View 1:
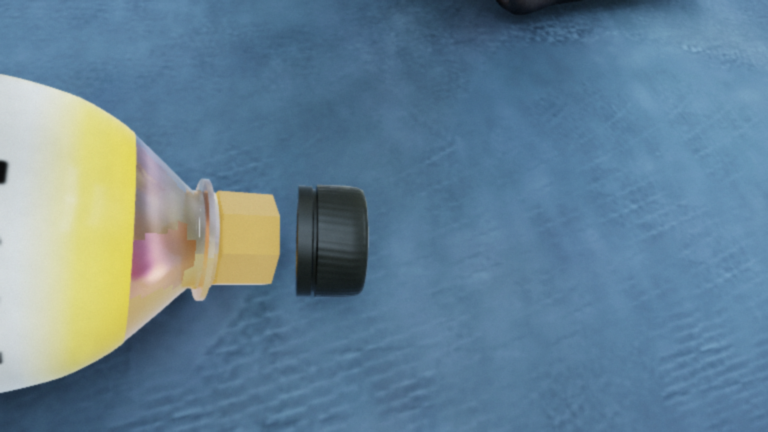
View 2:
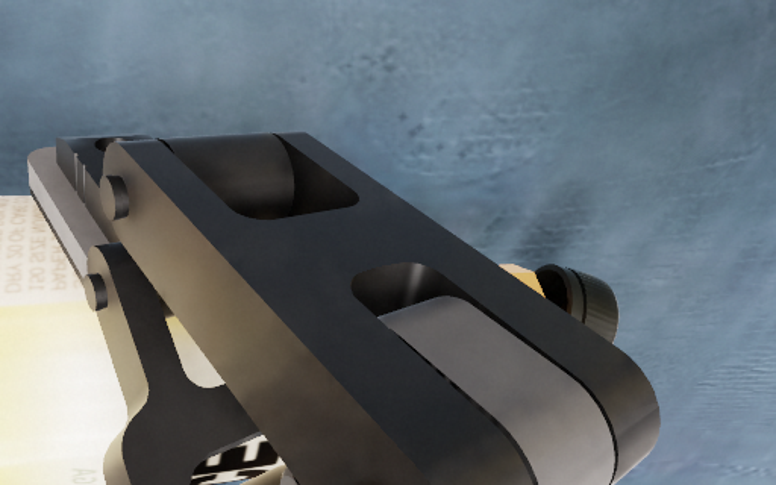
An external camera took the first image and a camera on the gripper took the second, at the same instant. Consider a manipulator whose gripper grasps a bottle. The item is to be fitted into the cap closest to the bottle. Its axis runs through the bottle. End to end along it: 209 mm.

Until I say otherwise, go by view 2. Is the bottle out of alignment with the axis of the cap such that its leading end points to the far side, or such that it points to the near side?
far side
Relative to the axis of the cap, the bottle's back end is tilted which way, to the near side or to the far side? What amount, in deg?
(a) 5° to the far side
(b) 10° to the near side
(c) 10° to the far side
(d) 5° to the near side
b
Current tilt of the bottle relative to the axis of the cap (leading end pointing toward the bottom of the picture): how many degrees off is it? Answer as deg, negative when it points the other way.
-15
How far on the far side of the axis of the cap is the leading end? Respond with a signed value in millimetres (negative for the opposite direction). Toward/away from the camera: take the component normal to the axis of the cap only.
0.1
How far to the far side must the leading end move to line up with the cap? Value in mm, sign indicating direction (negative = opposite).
-0.1
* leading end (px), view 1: [267, 240]
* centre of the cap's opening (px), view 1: [296, 240]
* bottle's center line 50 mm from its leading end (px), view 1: [39, 233]
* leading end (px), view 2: [518, 305]
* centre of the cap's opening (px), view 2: [540, 311]
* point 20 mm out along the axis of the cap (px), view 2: [480, 296]
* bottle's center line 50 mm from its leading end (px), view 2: [362, 318]
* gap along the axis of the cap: 7.5 mm
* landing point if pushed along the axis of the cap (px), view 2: [540, 311]
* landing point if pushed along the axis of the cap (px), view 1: [296, 240]
